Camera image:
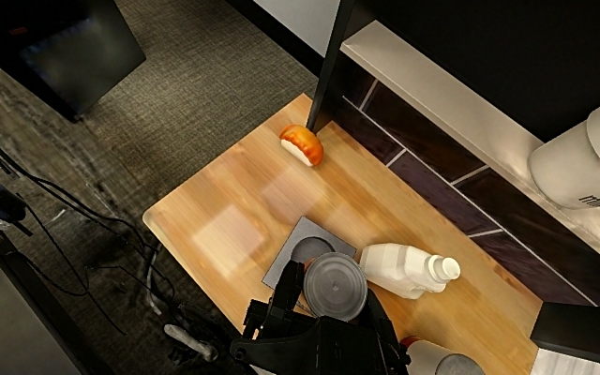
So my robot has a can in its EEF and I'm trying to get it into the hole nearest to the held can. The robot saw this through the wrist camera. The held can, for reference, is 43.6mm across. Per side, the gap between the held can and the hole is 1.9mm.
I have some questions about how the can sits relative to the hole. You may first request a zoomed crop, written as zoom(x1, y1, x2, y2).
zoom(240, 190, 390, 340)
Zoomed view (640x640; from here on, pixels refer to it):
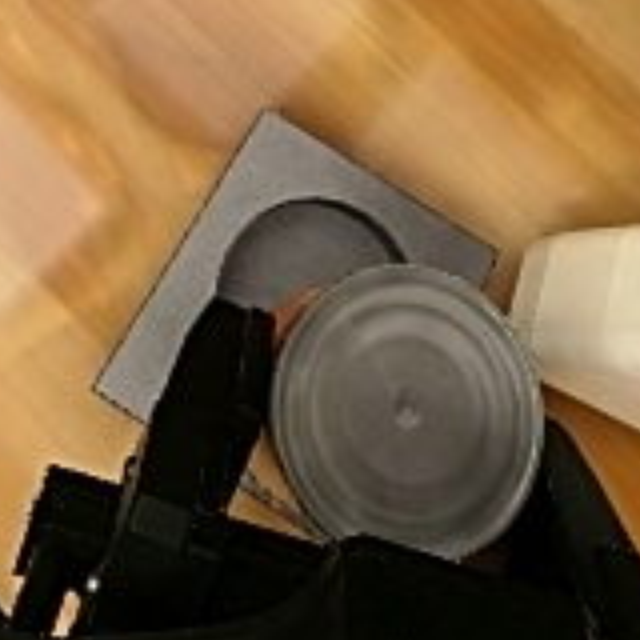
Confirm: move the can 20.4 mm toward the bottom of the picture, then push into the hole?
No. That move goes the wrong way. Move the can 20.4 mm toward the top of the picture. Then slide it straight in.
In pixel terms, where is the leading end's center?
(327, 398)
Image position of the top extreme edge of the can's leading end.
(324, 291)
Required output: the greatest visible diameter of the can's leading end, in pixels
224
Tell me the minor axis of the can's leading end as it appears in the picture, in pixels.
201
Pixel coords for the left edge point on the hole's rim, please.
(214, 300)
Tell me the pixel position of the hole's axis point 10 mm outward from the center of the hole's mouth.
(326, 298)
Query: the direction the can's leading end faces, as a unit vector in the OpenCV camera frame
[-0.15, 0.36, 0.92]
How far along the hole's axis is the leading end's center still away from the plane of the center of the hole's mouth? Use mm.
Unclear when looking along the axis: about 3 to 27 mm. A look from the side would help.
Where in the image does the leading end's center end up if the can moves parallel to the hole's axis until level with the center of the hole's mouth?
(315, 397)
